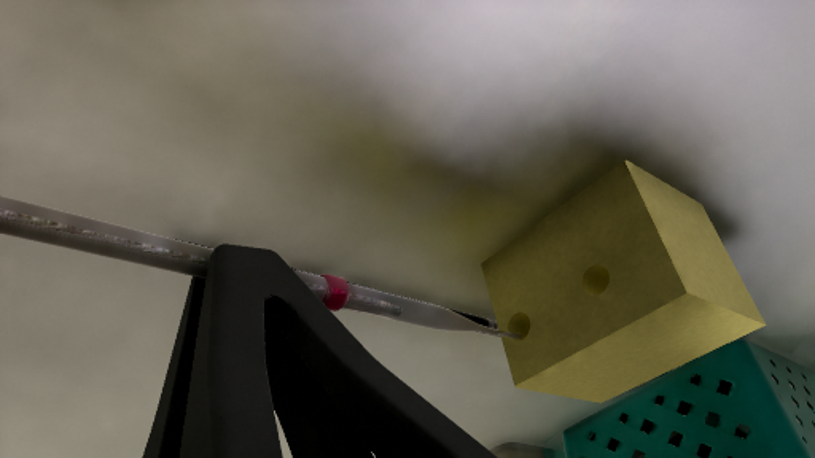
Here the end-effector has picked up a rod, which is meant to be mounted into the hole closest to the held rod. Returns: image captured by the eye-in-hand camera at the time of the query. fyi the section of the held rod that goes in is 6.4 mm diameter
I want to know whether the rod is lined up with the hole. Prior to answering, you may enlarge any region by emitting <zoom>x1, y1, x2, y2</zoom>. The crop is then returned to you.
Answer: <zoom>410, 250, 570, 410</zoom>
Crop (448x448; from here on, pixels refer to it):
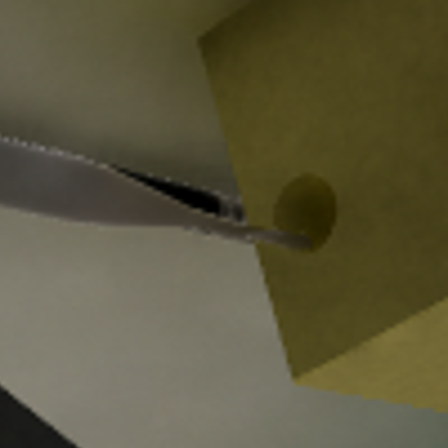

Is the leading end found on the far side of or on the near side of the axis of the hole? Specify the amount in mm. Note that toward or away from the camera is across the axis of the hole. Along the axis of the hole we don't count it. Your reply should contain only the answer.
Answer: near side, 5.1 mm

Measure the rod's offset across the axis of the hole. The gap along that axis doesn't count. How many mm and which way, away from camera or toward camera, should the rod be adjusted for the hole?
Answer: 5.1 mm away from the camera.

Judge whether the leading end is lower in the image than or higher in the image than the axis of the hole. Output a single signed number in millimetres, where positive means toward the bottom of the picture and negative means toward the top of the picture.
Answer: 3.2

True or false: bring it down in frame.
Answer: False

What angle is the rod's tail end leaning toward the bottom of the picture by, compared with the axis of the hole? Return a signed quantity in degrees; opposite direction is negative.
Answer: 1

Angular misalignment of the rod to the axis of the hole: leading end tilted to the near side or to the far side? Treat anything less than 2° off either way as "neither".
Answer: neither
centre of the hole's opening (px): [304, 214]
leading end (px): [310, 245]
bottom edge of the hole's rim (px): [295, 254]
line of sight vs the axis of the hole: 41°
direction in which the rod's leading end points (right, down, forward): [0.74, 0.25, 0.62]
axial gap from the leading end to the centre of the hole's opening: 3.7 mm
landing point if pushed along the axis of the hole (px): [332, 251]
